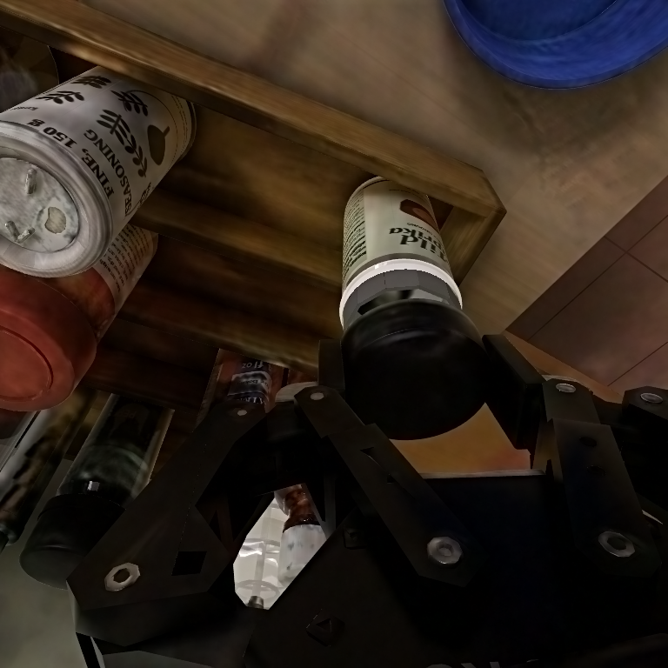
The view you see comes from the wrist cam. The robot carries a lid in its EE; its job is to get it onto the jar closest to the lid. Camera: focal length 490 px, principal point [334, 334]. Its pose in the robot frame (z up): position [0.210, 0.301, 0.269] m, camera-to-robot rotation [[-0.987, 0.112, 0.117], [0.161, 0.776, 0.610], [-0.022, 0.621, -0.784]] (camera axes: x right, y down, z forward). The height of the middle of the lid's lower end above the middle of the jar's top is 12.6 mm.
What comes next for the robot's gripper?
Tilt the lid's back end 3 degrees left, pivoting on its leading end. Then slide it straight on.
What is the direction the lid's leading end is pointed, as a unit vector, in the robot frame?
[0.06, 0.00, -1.00]
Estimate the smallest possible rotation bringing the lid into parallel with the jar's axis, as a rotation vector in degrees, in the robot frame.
[0, 3, 0]
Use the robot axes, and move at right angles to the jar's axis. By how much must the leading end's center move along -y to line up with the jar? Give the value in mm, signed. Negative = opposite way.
0
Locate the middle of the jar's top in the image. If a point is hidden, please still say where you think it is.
[403, 336]
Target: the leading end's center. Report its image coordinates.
[407, 358]
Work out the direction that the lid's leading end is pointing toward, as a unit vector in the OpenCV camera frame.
[-0.04, -0.61, 0.79]
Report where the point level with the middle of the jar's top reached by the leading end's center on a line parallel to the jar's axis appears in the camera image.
[404, 336]
